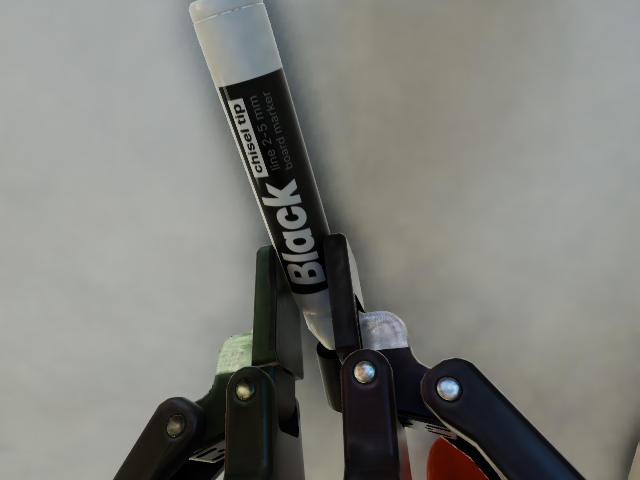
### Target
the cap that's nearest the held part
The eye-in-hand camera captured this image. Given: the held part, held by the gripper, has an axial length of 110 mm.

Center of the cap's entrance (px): (336, 345)
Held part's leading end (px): (335, 341)
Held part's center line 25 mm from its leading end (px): (316, 284)
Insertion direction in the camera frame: [0.24, 0.88, 0.41]
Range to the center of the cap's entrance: 15.6 cm
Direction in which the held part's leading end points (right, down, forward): [0.26, 0.85, 0.45]
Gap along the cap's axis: 1.8 mm
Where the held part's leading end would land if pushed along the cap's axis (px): (336, 345)

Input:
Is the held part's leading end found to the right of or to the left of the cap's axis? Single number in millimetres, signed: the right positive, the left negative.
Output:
-0.3

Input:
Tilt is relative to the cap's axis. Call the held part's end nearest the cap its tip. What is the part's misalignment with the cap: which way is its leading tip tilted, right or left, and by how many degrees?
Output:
Right, 2 degrees

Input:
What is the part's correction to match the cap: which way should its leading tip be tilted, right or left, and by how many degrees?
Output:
Left, 2 degrees

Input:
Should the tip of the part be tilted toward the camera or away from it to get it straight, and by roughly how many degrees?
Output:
Toward the camera, 3°
